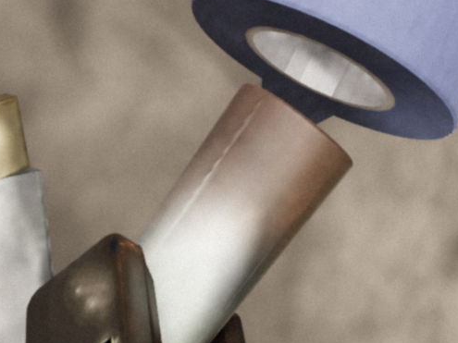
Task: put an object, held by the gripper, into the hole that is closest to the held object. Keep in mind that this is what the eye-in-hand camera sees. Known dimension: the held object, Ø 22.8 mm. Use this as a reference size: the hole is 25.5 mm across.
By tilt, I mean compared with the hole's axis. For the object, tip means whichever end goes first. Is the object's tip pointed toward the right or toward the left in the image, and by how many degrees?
Toward the right, 10°
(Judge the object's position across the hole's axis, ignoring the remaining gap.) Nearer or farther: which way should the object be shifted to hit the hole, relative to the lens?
Farther
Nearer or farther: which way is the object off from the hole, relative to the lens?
Nearer
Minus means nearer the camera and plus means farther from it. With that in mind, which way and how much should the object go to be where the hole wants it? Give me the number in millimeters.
+4.2 mm
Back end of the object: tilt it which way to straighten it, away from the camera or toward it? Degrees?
Toward the camera, 6°
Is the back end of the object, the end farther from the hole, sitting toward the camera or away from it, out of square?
Away from it
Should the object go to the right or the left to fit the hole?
It should go to the left.
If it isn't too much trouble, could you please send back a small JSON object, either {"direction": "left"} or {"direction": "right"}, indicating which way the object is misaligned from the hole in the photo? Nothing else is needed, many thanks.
{"direction": "right"}
